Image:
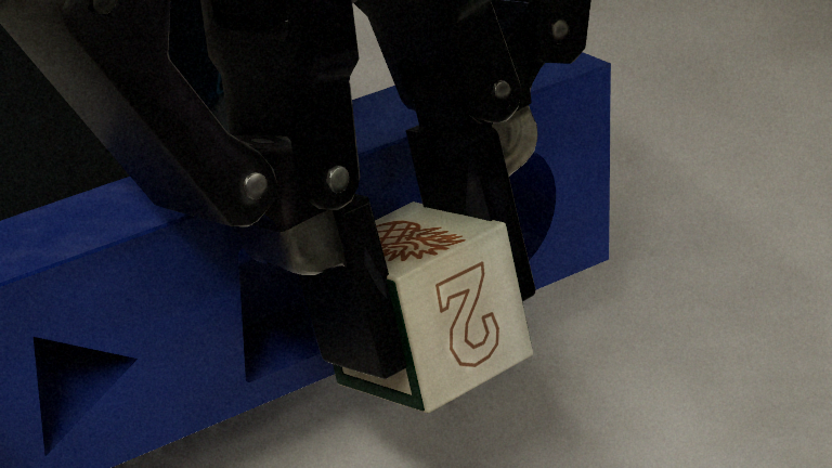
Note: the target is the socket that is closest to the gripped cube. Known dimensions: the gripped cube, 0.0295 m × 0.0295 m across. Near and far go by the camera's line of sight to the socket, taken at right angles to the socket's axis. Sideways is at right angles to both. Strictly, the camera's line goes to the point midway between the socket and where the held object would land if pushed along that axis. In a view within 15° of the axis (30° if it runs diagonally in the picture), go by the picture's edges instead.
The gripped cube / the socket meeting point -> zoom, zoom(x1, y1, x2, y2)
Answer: zoom(150, 88, 530, 468)
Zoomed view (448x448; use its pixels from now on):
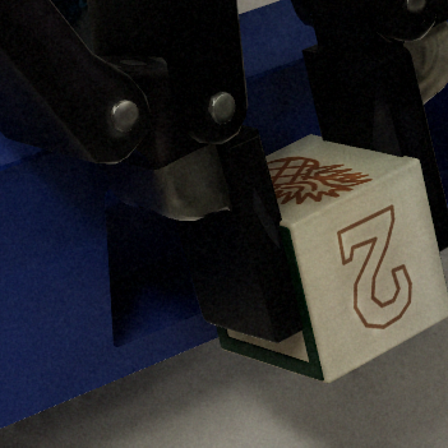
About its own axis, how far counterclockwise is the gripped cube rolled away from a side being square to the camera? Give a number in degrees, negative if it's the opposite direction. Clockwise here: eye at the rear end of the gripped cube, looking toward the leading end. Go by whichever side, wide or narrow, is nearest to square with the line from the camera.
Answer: 36
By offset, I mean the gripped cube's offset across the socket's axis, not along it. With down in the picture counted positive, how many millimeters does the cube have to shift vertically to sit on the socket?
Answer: 7.5 mm
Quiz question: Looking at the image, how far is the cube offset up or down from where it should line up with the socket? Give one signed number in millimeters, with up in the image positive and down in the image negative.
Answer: +7.5 mm
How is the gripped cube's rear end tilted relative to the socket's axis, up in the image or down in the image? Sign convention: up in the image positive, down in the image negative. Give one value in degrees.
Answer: 8
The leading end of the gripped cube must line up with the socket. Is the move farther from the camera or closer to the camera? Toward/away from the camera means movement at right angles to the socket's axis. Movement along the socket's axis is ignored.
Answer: Closer
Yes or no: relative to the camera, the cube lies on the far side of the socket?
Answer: Yes
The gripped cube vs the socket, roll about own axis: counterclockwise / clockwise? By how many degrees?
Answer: 5 degrees counterclockwise
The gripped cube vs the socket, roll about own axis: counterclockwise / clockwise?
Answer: Counterclockwise
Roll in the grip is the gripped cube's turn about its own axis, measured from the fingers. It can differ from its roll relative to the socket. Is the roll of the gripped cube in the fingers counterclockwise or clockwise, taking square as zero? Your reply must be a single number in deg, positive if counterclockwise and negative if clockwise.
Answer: -1
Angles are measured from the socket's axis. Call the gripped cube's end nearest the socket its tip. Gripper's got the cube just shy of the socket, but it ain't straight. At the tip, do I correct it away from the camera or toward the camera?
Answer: Toward
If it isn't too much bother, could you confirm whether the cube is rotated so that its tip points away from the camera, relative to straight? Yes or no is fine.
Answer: Yes
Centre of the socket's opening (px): (179, 243)
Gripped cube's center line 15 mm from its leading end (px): (320, 256)
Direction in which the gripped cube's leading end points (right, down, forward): [-0.63, -0.15, 0.76]
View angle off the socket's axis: 44 degrees
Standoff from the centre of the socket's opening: 8.5 mm
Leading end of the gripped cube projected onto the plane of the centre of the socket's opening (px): (235, 225)
